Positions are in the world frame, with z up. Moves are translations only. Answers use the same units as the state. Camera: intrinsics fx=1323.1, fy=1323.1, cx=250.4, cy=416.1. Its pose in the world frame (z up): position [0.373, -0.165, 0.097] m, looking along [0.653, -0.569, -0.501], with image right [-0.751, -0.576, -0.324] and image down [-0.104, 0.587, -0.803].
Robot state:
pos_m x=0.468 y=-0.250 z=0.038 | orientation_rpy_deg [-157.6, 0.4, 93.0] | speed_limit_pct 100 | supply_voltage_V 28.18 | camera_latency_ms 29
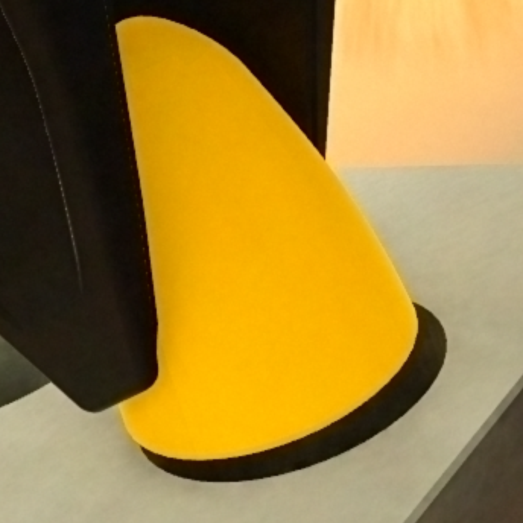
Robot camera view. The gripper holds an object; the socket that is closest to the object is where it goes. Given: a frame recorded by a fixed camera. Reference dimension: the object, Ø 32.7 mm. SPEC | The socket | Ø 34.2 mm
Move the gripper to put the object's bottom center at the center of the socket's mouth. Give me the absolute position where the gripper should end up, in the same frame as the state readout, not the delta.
x=0.466 y=-0.250 z=0.036

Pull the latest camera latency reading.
29 ms
